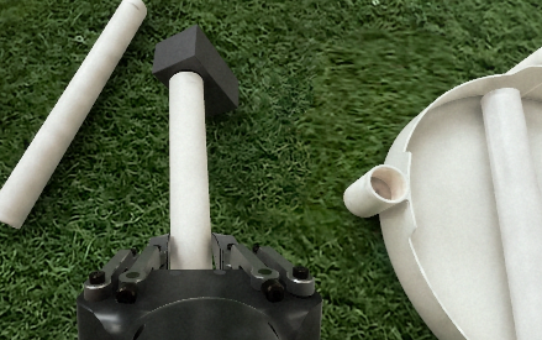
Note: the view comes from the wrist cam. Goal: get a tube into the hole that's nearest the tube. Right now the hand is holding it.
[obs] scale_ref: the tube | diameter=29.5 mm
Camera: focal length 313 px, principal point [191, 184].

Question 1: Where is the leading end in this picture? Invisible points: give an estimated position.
[186, 82]
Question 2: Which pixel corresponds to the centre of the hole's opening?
[187, 80]
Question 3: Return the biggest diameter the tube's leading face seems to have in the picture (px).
34 px
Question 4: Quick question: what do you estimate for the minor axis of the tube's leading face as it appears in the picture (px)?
22 px
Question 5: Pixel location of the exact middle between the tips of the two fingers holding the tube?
[190, 235]
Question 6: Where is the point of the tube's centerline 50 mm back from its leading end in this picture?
[187, 132]
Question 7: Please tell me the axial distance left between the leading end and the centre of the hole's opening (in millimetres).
4.2 mm
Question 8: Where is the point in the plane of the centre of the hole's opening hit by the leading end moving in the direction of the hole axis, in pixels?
[186, 78]
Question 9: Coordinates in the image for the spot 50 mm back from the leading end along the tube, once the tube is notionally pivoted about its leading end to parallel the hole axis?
[181, 132]
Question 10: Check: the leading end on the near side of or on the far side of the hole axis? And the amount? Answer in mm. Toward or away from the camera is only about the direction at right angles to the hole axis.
near side, 2.6 mm
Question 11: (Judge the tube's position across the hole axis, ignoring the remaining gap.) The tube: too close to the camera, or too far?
Too close
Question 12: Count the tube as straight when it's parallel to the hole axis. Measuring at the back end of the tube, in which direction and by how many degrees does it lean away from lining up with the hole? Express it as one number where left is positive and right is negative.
-6°
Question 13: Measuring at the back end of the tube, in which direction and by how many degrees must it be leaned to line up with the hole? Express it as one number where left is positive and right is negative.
+6°
